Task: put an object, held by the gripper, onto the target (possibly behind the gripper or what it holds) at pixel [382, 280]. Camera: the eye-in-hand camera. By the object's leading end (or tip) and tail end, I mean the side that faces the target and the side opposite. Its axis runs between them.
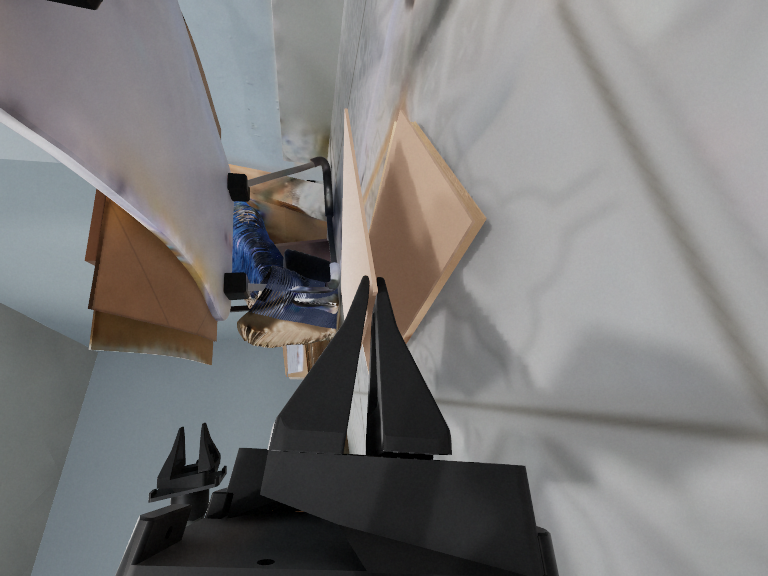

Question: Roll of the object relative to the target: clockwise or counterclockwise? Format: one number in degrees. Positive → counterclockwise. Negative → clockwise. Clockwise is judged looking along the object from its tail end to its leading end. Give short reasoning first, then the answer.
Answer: Across its leading end, its midline runs from [344, 233] to [358, 357]
Matched to the target, that would run from [343, 239] to [359, 353]
So it's rolled about 9° clockwise
Final answer: -9
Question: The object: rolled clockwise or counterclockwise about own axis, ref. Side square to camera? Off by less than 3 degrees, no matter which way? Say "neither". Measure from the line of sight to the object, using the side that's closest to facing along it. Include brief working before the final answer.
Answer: Across its leading end, its midline runs from [344, 233] to [358, 357]
Square to the camera, that would run from [345, 219] to [355, 357]
So it's rolled about 26° counterclockwise
Final answer: counterclockwise
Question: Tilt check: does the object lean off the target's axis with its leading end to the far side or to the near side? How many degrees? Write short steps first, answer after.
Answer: If it were straight, the object would be seen about 79° from end-on
It's seen about 85° from end-on
Its tail end leans 85 - 79 = 6° to the far side, so its leading end points to the near side
Final answer: near side, 6 degrees
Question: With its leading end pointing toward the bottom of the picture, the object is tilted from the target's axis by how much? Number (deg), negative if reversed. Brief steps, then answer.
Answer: Leading end at [350, 288]
10 mm back along its center line: [340, 289]
If it were straight, that would be at [340, 289]
The difference has a component of 0.2 px toward the bottom of the picture
At about 1.04 px/mm, that's 0.2 / 1.04 = 0.2 mm
Its tail end leans asin(0.2 / 10) = 1° that way, so its leading end points toward the top of the picture
Final answer: -1
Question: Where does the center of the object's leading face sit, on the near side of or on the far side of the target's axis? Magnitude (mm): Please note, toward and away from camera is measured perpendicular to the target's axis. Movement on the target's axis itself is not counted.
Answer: Can't tell exactly from this view: probably between 10.0 mm to the near side and 4.0 mm to the far side. A closer look or another angle would help.
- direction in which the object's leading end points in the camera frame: [0.98, -0.07, 0.20]
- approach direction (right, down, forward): [0.95, -0.05, 0.31]
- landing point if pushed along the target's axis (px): [382, 287]
